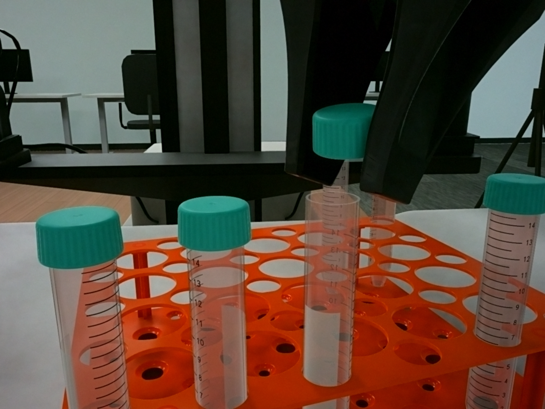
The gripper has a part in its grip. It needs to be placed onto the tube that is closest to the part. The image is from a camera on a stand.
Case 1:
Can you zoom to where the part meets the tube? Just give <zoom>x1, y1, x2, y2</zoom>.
<zoom>260, 90, 410, 240</zoom>
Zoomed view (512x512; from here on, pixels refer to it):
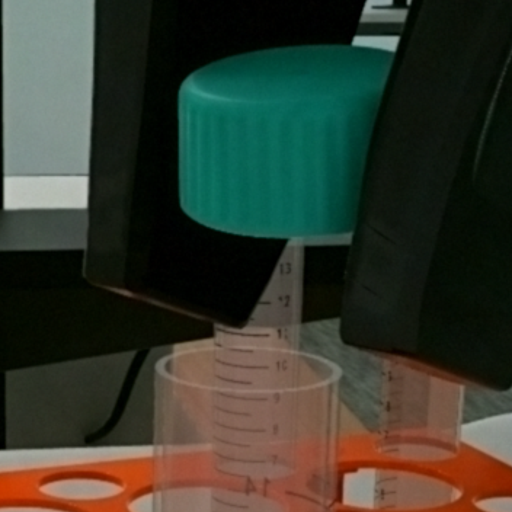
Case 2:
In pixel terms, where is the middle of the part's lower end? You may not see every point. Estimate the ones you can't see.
(304, 195)
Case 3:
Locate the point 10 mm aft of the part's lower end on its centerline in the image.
(300, 79)
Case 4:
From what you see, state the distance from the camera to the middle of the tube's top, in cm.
14.5 cm
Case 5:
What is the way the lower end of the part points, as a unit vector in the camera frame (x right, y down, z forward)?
[0.10, 0.90, 0.42]
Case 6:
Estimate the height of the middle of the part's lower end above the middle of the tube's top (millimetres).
16.3 mm
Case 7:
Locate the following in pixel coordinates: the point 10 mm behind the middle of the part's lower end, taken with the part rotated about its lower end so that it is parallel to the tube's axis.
(310, 75)
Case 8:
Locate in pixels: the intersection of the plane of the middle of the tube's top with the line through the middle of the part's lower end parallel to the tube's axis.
(296, 380)
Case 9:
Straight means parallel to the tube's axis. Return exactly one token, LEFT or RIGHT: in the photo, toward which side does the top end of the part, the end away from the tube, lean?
LEFT
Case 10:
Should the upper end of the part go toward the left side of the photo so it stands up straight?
No
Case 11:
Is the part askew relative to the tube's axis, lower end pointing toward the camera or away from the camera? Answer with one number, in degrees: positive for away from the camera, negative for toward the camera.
11
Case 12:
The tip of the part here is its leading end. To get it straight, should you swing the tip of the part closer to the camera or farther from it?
closer
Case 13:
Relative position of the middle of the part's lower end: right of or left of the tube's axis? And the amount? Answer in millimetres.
Right, 4.4 mm
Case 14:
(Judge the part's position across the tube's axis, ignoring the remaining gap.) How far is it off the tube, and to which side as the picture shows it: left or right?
4.4 mm to the right
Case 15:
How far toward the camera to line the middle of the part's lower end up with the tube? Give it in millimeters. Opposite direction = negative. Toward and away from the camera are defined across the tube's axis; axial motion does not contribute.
-3.9
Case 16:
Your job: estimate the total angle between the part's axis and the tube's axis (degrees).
11°
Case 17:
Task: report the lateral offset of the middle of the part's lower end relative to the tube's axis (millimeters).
5.8 mm
